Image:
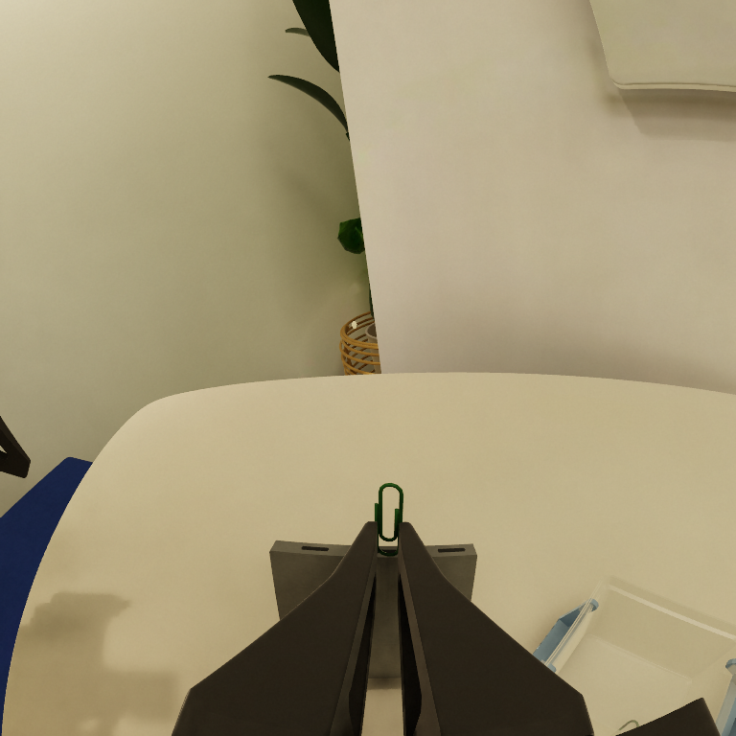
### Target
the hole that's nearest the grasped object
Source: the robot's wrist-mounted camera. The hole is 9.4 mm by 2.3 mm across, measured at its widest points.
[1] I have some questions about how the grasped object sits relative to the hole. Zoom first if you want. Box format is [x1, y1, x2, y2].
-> [320, 460, 450, 590]
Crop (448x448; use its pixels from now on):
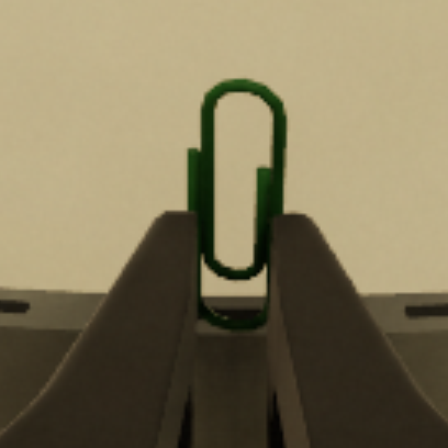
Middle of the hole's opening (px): (216, 314)
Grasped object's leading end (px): (232, 330)
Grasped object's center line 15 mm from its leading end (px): (234, 212)
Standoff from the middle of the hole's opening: 2.4 mm
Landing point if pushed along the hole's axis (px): (232, 351)
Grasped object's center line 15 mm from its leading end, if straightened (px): (234, 186)

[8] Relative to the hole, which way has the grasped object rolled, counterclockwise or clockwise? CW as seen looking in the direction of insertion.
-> Clockwise

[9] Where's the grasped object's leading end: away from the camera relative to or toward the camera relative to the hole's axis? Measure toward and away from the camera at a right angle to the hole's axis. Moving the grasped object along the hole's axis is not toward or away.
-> Toward

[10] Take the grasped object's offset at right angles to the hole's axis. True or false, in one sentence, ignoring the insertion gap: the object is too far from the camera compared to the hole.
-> False, it is not too far from the camera.

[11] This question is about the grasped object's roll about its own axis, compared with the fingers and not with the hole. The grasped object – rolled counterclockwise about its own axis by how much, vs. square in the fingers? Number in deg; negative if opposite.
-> -11

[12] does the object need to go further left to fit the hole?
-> yes

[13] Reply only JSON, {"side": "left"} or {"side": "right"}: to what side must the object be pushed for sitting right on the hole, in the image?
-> {"side": "left"}

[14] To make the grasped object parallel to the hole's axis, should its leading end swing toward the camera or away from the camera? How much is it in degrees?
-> 15° toward

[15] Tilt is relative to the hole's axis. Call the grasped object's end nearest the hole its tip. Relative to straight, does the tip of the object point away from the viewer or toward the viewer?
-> away
